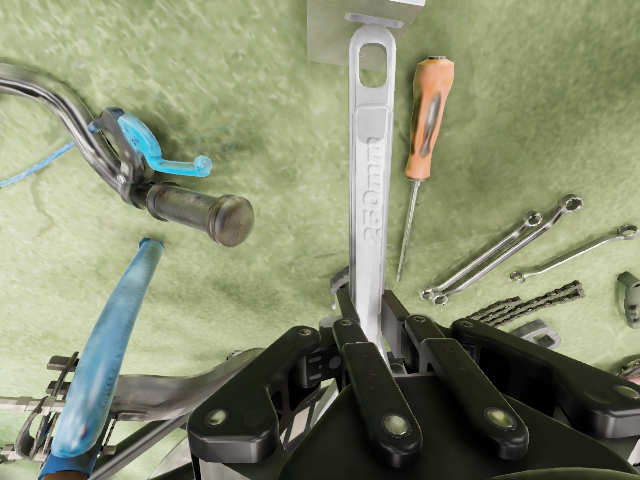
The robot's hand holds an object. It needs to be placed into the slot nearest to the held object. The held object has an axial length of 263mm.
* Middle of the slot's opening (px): (373, 20)
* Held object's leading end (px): (372, 24)
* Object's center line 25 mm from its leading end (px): (371, 77)
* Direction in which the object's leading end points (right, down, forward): [0.00, -0.99, -0.14]
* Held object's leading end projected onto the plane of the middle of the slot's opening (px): (373, 15)
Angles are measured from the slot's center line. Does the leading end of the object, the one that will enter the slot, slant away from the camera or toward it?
away
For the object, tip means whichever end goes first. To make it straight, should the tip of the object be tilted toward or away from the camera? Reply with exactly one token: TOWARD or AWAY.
TOWARD
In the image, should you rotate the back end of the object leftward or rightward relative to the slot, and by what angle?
Leftward, 7°
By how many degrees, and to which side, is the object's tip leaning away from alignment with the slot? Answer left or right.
7 degrees, left
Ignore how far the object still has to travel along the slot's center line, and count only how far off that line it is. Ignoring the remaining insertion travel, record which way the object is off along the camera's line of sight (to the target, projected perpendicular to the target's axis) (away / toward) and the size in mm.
Toward, 4.7 mm
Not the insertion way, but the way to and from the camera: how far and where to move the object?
4.7 mm farther from the camera
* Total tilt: 8°
